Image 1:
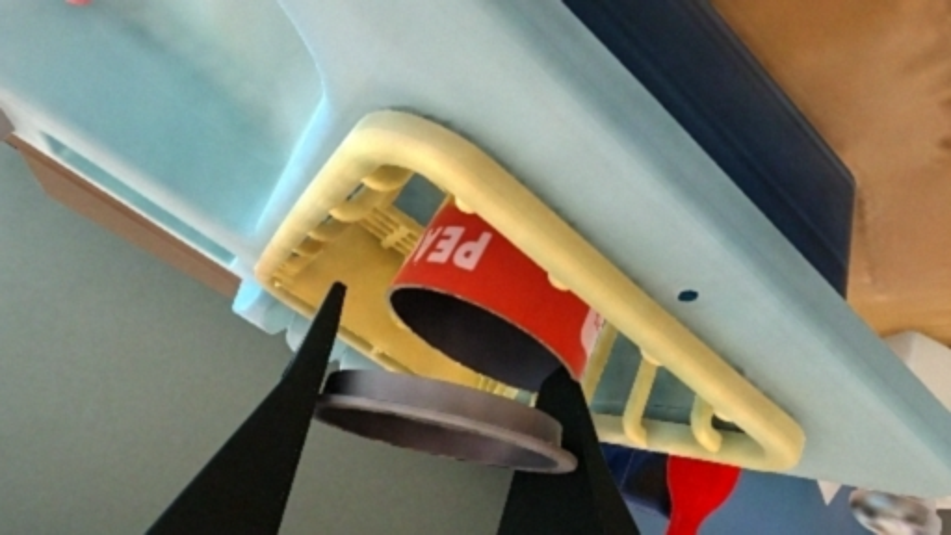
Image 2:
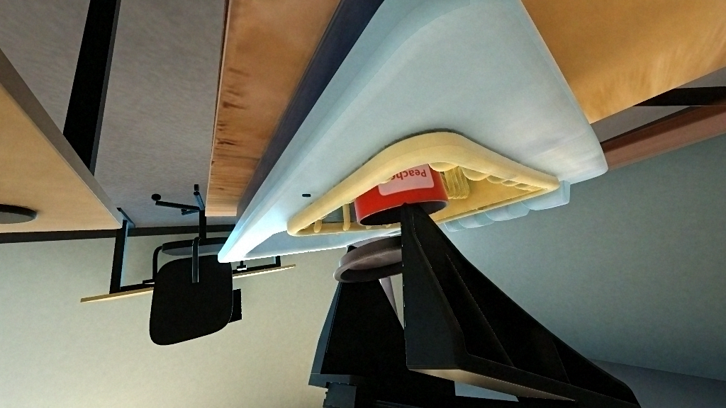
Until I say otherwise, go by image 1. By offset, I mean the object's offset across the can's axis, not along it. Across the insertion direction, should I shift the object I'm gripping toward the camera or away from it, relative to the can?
I should shift it away from the camera.
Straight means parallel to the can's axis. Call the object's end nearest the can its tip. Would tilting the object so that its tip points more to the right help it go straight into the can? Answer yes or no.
yes
